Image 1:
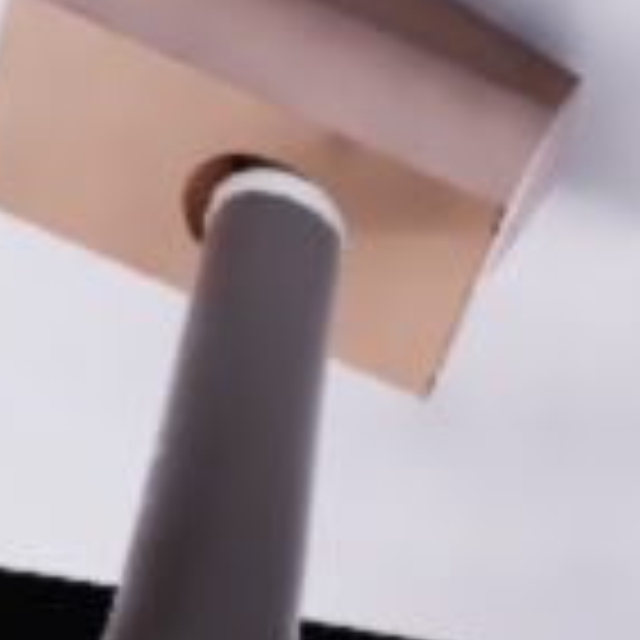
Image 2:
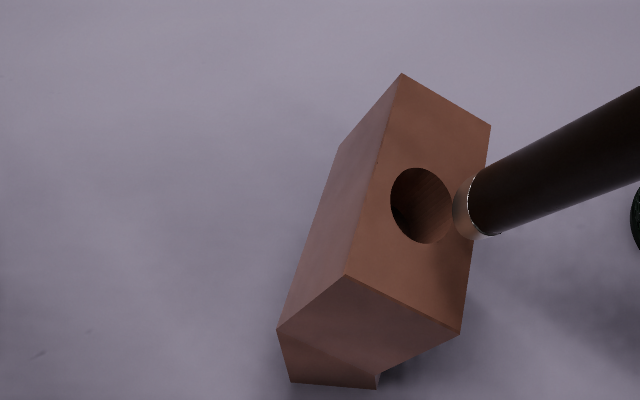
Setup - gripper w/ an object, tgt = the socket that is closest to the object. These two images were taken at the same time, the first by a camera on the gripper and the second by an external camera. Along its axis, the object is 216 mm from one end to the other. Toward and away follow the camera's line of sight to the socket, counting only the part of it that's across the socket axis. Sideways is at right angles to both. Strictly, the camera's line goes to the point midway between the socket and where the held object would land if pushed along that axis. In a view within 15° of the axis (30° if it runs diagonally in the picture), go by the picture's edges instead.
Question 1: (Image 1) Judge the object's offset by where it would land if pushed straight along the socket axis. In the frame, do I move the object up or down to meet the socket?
down

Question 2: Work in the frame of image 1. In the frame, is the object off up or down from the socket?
up

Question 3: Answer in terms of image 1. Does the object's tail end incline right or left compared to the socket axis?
right

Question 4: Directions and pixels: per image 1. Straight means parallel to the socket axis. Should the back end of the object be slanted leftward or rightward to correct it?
It should be slanted leftward.

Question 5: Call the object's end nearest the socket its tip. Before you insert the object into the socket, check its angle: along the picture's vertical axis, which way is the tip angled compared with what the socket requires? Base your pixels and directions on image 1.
Up

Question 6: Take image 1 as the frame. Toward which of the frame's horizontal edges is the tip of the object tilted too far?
Toward the top edge
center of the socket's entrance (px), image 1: (263, 224)
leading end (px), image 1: (280, 212)
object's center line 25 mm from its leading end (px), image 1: (264, 296)
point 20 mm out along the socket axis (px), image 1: (220, 275)
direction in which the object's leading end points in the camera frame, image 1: [-0.06, -0.55, 0.84]
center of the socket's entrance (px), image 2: (422, 204)
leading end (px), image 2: (471, 209)
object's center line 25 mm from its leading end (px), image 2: (534, 181)
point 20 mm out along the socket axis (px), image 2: (465, 169)
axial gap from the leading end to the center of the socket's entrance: 11.8 mm
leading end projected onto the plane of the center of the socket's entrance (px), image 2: (445, 228)
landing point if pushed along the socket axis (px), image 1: (304, 183)

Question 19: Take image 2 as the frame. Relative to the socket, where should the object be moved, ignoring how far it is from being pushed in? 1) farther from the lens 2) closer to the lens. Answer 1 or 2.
2
